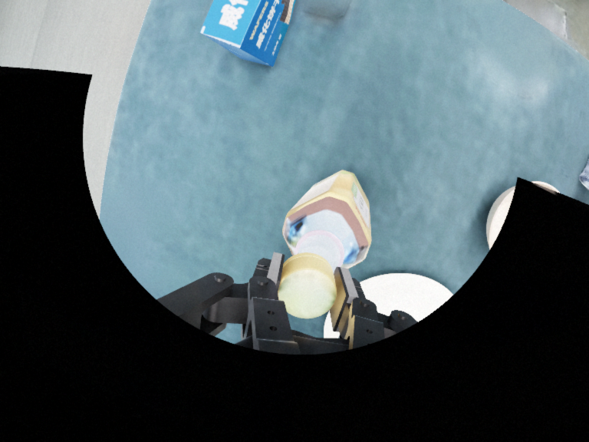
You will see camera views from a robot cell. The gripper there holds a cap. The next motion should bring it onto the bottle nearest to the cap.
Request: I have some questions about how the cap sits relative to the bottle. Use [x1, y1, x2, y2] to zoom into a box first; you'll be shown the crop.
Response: [250, 220, 350, 320]
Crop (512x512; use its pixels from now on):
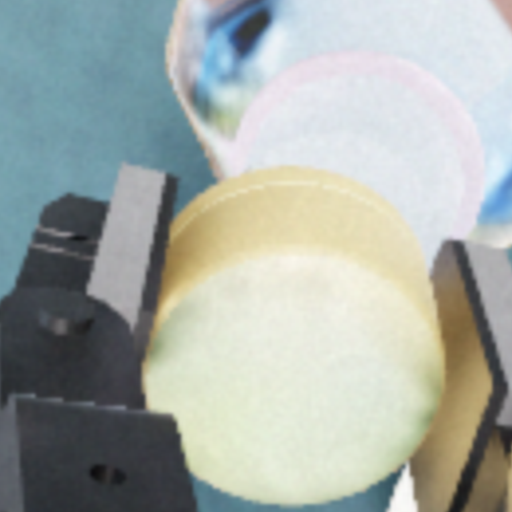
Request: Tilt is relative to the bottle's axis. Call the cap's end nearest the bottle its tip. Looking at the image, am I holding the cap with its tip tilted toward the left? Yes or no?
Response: Yes
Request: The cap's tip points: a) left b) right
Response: a
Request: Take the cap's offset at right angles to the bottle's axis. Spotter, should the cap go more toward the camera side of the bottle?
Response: Yes
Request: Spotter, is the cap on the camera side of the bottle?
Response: No
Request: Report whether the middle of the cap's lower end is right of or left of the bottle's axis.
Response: Left
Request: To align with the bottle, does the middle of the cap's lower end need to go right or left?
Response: Right
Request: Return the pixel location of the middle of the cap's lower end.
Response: x=289, y=292
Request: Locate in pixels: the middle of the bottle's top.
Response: x=333, y=235
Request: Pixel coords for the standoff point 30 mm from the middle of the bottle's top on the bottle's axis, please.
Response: x=284, y=352
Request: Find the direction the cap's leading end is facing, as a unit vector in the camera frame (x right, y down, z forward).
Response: [0.02, -0.29, 0.96]
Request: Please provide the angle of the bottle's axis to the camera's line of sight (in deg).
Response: 26 degrees
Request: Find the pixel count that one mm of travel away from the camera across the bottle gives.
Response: 7.4
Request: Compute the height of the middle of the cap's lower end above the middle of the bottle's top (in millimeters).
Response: 12.5 mm
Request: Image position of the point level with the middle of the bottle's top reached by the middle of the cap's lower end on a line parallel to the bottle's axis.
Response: x=309, y=247
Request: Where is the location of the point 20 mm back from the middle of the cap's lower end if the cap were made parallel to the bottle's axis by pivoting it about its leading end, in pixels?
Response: x=251, y=376
